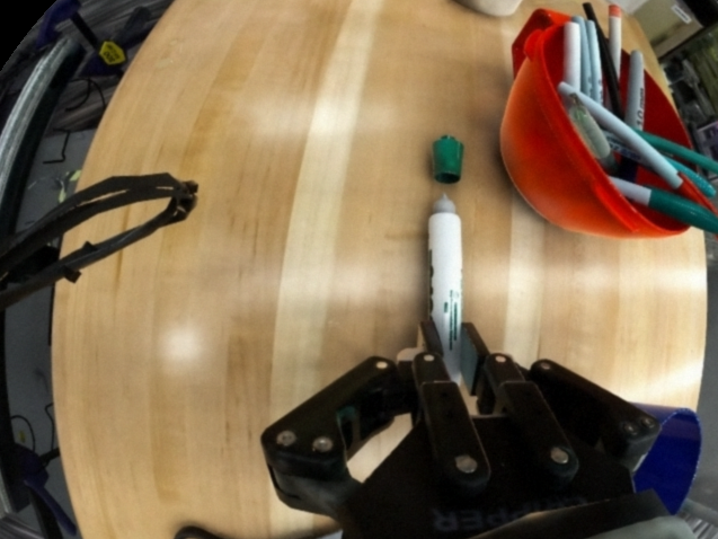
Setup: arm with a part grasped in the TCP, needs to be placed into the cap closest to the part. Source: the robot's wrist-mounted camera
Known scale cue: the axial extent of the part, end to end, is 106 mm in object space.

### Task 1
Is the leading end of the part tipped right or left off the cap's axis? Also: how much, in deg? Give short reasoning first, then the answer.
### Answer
Leading end at [444, 193]
50 mm back along its center line: [445, 279]
If it were straight, that would be at [440, 280]
The difference has a component of 4.9 px right
At about 1.88 px/mm, that's 4.9 / 1.88 = 2.6 mm
Its tail end leans asin(2.6 / 50) = 3° that way, so its leading end points left
=> Left, 3 degrees
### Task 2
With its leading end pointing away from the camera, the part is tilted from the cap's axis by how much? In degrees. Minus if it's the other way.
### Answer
2
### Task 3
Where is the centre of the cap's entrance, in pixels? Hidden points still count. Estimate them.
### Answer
[447, 178]
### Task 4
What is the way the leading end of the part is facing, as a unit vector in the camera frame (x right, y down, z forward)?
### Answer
[0.02, -1.00, 0.04]
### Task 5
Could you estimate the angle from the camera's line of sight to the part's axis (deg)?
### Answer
65 degrees
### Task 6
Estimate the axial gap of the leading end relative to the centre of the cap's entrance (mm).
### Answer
9.6 mm
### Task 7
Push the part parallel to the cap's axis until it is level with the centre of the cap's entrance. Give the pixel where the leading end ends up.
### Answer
[444, 178]
